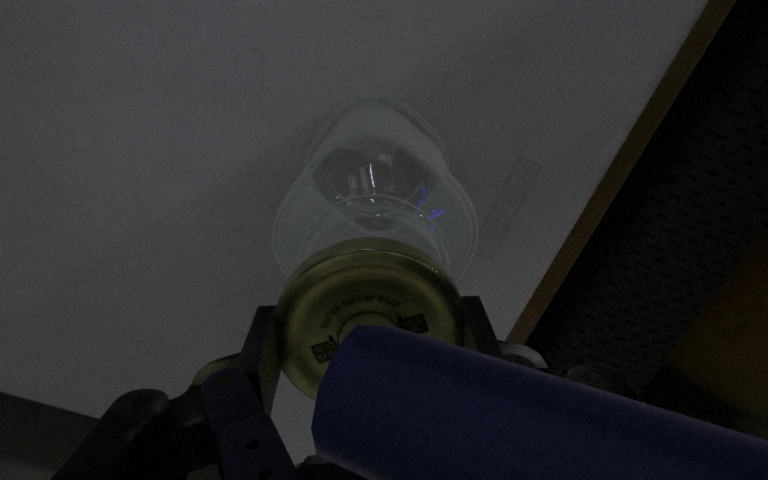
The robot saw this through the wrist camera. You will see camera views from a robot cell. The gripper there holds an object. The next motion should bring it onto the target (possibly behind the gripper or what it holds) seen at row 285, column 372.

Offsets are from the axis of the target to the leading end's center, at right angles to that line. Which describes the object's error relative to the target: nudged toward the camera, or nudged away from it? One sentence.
It's nudged away from the camera.
